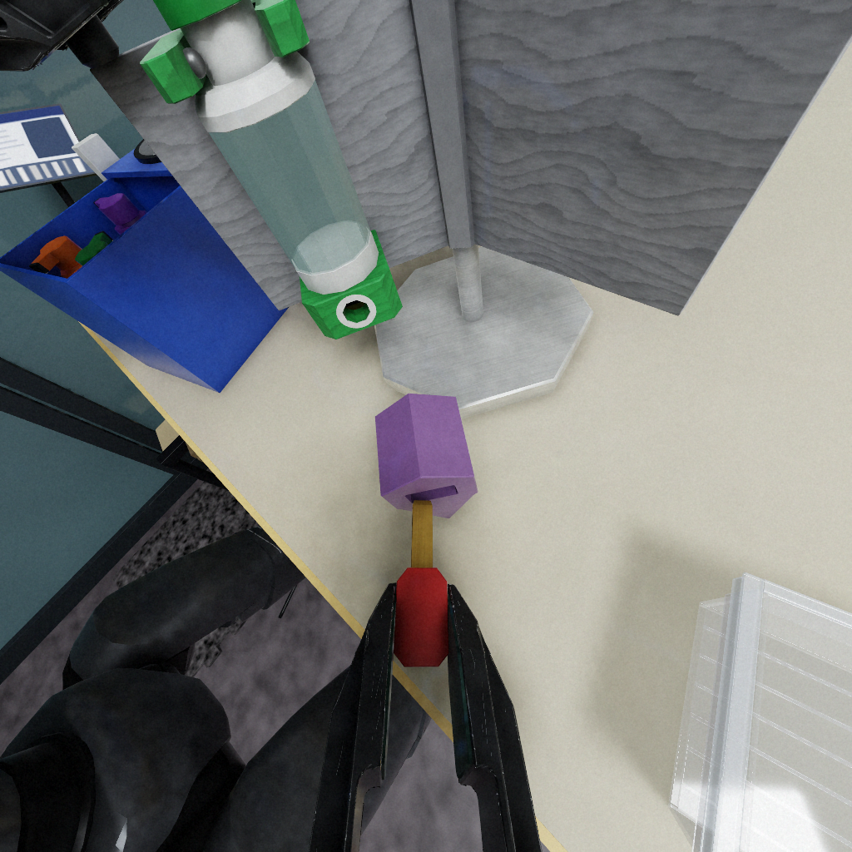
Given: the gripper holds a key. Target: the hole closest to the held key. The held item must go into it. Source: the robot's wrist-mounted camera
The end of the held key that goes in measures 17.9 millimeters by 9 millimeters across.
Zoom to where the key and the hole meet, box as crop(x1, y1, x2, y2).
crop(280, 400, 530, 650)
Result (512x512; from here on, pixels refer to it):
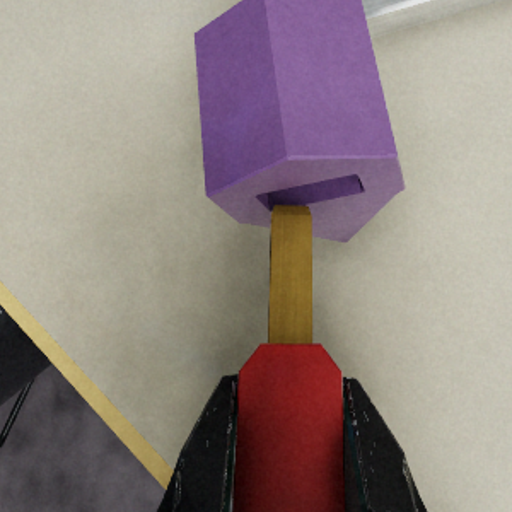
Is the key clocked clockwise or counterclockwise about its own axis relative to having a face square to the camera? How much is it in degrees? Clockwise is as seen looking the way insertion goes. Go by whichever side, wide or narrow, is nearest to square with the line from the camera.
clockwise, 2°
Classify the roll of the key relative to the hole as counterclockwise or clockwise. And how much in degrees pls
clockwise, 16°
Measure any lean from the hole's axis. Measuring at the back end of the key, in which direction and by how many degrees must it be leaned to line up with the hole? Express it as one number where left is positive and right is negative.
-8°
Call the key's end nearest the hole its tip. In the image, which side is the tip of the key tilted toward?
Right
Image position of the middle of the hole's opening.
[311, 193]
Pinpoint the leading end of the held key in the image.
[291, 205]
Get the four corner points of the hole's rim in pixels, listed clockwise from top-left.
[253, 195], [357, 173], [365, 192], [270, 212]
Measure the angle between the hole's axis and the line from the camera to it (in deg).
72°
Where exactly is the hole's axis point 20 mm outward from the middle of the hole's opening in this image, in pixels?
[325, 285]
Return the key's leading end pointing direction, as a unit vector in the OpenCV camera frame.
[0.00, -0.87, 0.50]
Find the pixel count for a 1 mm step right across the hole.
4.4
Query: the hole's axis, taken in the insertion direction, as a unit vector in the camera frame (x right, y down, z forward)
[-0.14, -0.85, 0.50]
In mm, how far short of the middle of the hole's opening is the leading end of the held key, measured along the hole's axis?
2.2 mm
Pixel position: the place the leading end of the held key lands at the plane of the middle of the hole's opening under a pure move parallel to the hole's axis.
[289, 196]
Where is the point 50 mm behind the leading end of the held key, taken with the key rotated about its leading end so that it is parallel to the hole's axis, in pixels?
[327, 469]
